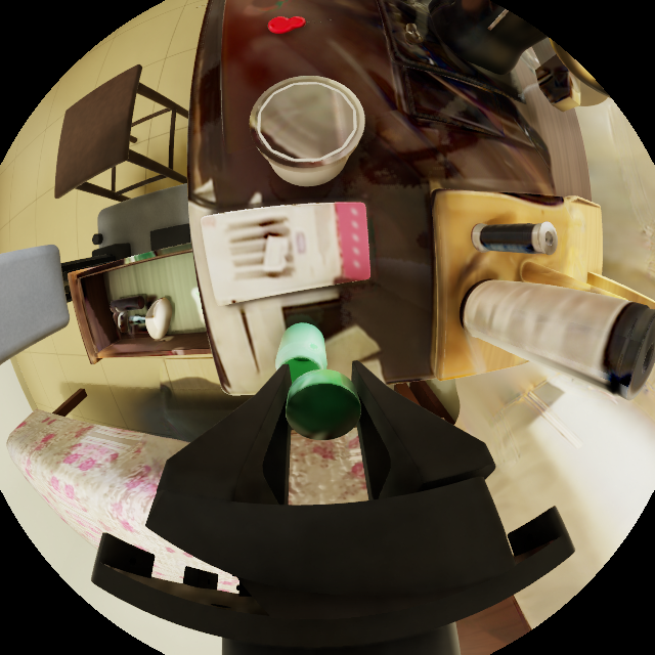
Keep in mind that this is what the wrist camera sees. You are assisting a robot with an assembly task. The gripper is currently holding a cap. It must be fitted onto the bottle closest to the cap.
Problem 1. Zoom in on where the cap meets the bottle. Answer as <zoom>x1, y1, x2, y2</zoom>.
<zoom>270, 310, 400, 440</zoom>
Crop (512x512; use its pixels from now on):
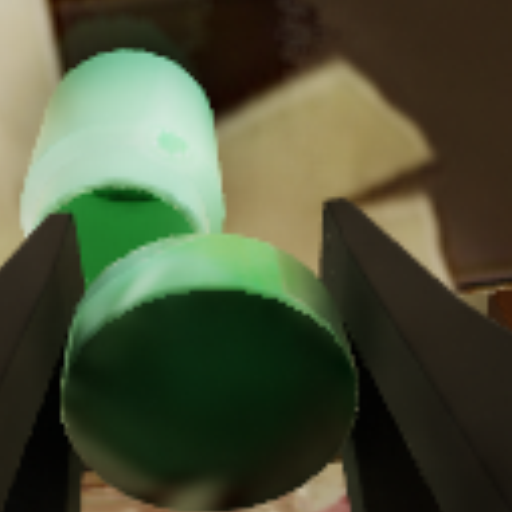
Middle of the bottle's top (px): [118, 262]
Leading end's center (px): [206, 348]
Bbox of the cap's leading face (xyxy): [69, 231, 342, 449]
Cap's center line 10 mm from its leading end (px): [210, 407]
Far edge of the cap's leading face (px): [203, 450]
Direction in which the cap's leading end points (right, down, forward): [-0.06, -0.34, 0.94]
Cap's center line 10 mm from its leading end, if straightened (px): [210, 406]
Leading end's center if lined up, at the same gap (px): [110, 388]
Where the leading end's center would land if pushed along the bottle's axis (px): [197, 226]
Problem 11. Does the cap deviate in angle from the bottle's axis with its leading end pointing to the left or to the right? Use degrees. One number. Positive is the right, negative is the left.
0
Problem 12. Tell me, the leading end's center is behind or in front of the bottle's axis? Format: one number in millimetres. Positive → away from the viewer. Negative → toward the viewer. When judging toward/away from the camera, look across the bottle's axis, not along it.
-5.5
